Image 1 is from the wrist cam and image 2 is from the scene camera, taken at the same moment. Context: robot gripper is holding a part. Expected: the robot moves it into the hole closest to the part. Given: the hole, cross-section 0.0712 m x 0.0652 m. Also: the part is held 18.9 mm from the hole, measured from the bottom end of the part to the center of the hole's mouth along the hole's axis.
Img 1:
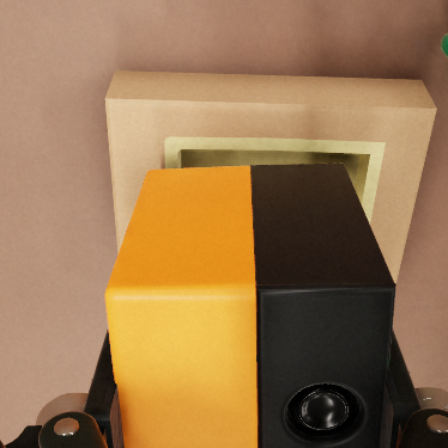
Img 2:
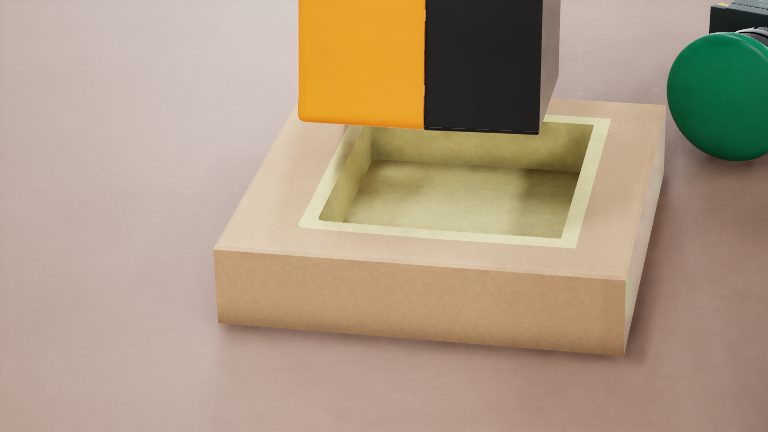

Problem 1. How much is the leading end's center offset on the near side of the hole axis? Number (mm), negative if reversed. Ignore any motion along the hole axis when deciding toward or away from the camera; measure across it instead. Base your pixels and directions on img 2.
-4.9
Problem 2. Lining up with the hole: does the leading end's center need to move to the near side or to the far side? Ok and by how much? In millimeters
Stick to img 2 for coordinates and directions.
Near side, 4.9 mm
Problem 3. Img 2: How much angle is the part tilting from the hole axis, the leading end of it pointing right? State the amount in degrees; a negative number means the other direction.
-2
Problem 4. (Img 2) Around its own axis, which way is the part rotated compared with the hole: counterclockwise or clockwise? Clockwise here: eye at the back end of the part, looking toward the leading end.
Counterclockwise
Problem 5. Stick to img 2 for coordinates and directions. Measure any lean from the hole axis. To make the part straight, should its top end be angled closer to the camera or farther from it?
It should be angled closer to the camera.
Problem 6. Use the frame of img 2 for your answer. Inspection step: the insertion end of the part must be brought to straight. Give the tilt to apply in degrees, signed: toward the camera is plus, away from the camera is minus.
-11°
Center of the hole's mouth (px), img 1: (267, 233)
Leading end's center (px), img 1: (246, 258)
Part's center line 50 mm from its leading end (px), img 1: (249, 343)
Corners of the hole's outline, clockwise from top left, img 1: (177, 147), (370, 153), (343, 307), (179, 301)
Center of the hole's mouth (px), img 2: (460, 171)
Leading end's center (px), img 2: (434, 101)
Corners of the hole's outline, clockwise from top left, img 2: (371, 110), (594, 124), (560, 239), (316, 221)
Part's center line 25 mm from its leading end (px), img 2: (435, 11)
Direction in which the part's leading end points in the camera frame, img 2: [-0.01, 0.96, 0.27]
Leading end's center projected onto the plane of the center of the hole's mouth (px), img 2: (435, 163)
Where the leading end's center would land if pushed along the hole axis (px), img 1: (246, 225)
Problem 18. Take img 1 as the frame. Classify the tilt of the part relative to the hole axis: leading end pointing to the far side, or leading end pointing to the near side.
Far side
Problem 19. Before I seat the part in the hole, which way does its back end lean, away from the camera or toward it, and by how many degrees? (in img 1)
Toward the camera, by 11 degrees.
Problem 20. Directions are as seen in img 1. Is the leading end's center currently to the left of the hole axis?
Yes
